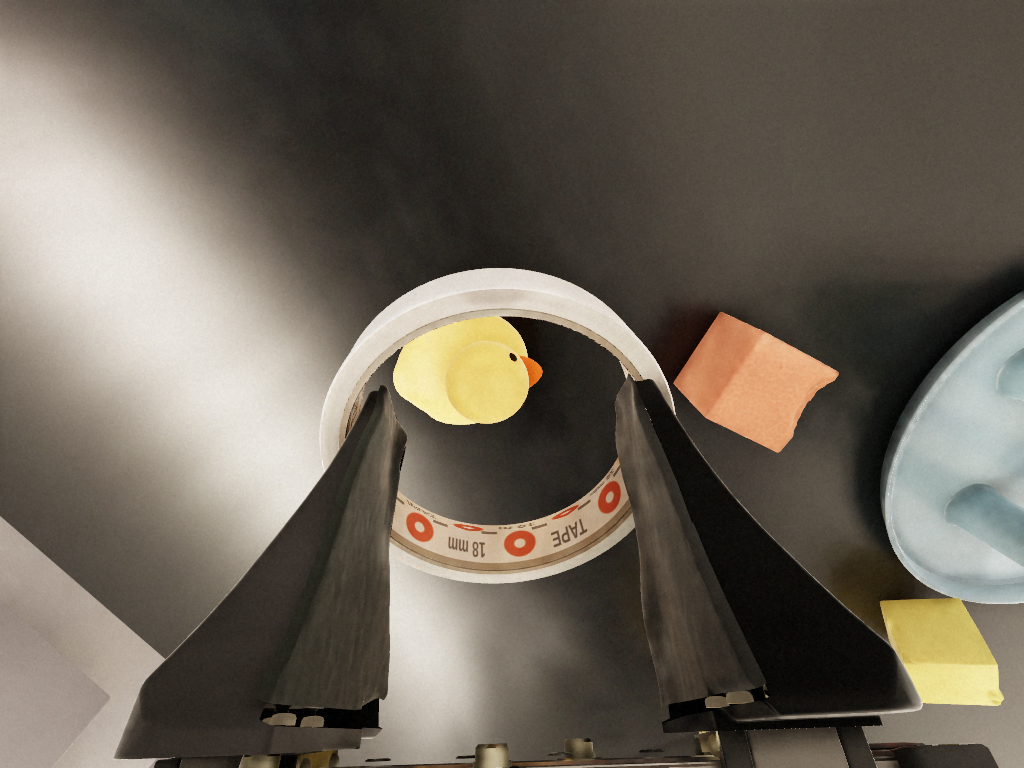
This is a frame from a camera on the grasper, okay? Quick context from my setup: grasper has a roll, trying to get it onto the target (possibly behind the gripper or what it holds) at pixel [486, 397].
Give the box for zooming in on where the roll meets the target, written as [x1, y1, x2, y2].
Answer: [220, 50, 740, 570]
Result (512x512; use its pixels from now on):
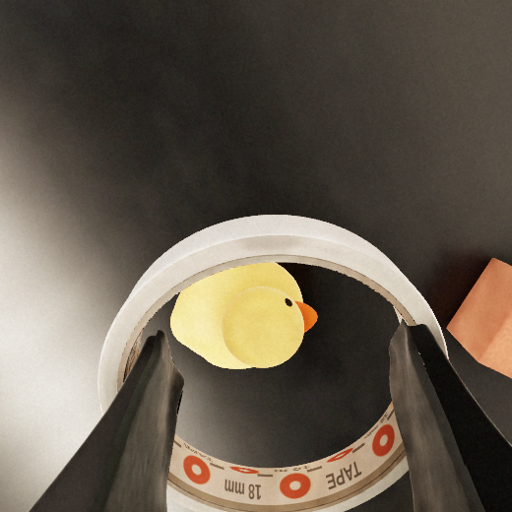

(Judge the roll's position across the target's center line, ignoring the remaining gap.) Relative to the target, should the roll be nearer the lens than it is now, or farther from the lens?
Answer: Nearer

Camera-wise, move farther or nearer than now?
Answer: Nearer

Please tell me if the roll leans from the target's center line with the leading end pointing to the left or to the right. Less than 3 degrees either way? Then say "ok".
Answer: ok

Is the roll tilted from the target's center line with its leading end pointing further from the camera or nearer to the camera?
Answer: nearer

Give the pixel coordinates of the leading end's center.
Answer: (275, 368)

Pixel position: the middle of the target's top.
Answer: (262, 342)

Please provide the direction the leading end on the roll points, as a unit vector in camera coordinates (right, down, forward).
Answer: [-0.08, -0.45, 0.89]

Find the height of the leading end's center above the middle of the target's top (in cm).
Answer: 1.42 cm

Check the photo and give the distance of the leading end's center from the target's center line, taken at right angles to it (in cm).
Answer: 0.43 cm
